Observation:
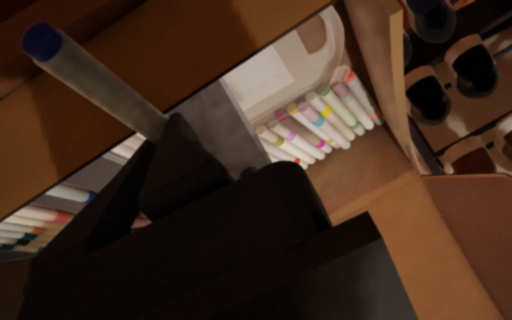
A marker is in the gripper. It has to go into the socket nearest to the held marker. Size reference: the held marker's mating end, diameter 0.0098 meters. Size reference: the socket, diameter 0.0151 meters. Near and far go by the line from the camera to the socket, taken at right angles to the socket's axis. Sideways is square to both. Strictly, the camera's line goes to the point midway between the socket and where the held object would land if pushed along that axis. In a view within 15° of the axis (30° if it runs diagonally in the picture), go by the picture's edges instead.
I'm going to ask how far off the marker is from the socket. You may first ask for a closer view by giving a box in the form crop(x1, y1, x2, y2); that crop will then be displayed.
crop(180, 120, 280, 220)
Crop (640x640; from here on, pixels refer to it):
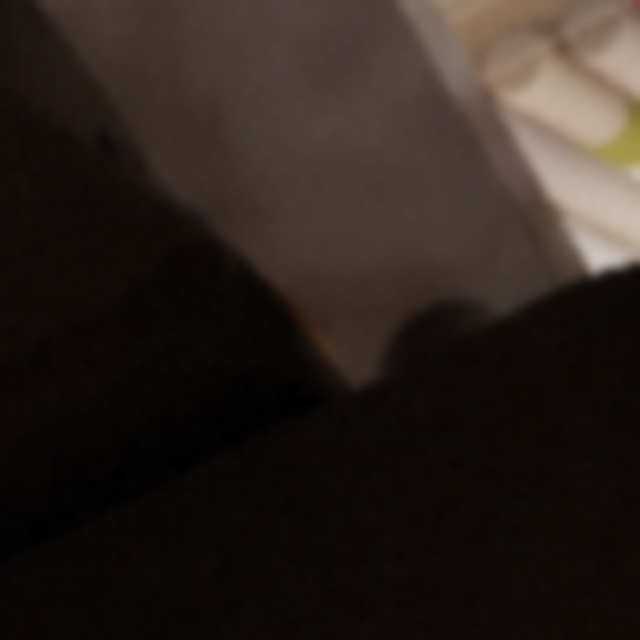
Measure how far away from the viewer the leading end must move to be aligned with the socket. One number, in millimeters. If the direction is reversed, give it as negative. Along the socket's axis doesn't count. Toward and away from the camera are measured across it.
-4.6
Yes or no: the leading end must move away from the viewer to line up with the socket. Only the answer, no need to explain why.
No
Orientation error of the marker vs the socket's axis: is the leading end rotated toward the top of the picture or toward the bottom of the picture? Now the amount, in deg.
Unclear from this view: probably between 14° up and 17° down. A closer look or another angle would help.
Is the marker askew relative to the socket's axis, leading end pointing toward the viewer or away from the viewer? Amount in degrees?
Unclear from this view: somewhere between 13° toward and 18° away. A closer look or another angle would help.
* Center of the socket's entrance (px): (456,384)
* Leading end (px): (281,371)
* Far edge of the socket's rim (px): (385,347)
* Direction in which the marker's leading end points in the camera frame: [0.29, 0.31, 0.91]
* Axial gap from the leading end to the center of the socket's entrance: 20.1 mm
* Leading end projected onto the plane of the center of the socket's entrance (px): (381,422)
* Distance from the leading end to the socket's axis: 7.4 mm
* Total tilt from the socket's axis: 5°
